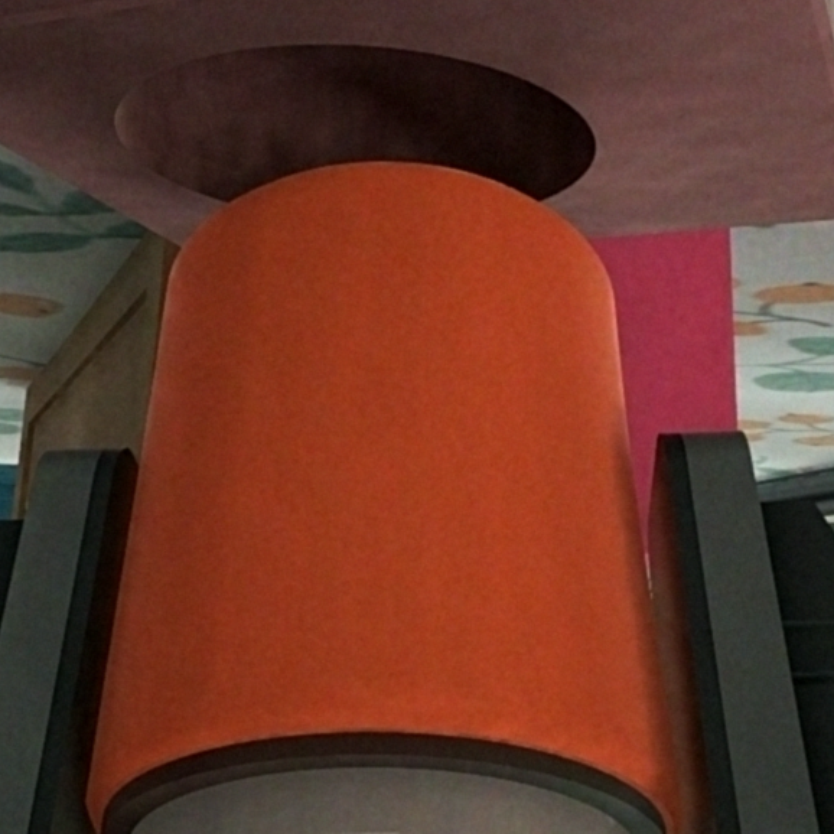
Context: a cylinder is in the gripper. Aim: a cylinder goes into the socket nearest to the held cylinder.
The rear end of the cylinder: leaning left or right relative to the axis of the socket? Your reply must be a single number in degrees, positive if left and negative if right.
0
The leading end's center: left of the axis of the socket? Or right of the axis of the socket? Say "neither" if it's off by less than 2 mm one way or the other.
Right
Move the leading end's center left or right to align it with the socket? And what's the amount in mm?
Left, 4.0 mm
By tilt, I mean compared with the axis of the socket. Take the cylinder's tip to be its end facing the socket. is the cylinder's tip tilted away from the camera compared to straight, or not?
yes
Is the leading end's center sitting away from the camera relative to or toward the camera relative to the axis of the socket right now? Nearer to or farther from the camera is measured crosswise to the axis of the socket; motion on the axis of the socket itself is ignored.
Away
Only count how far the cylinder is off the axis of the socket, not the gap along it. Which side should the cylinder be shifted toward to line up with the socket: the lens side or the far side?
the lens side
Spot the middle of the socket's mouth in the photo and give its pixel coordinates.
(357, 149)
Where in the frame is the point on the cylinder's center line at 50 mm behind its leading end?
(378, 828)
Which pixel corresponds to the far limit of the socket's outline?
(357, 223)
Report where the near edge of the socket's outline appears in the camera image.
(358, 44)
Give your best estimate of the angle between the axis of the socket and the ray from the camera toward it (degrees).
69 degrees
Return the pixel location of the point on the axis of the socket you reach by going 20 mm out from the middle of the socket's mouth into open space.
(347, 355)
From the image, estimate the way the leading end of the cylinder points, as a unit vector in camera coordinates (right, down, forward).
[0.02, -0.78, 0.63]
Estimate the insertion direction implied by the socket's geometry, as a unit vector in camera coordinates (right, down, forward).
[0.04, -0.96, 0.27]
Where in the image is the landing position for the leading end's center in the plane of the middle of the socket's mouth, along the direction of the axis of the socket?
(397, 186)
